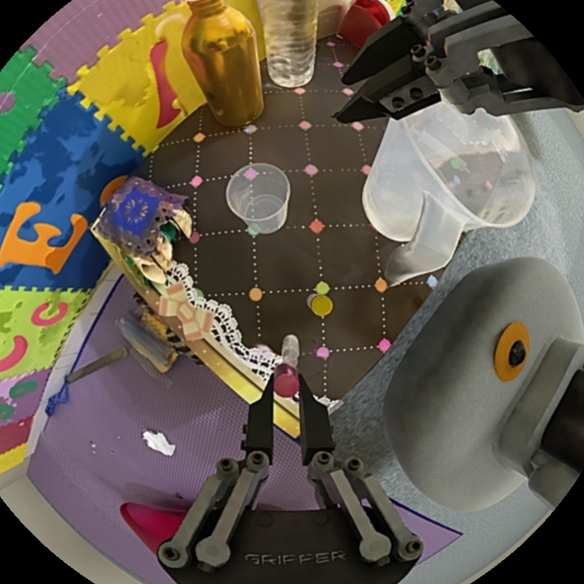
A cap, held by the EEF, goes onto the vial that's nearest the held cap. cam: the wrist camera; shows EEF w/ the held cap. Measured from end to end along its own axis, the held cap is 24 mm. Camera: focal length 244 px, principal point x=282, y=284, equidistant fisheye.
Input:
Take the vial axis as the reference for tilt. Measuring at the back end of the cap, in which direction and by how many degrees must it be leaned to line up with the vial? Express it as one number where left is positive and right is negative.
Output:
+4°

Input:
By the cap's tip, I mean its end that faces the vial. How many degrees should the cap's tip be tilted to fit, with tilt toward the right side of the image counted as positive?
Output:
4°

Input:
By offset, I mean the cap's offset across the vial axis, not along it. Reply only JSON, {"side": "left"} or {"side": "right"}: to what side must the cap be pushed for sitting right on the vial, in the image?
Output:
{"side": "right"}

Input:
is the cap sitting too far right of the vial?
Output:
no
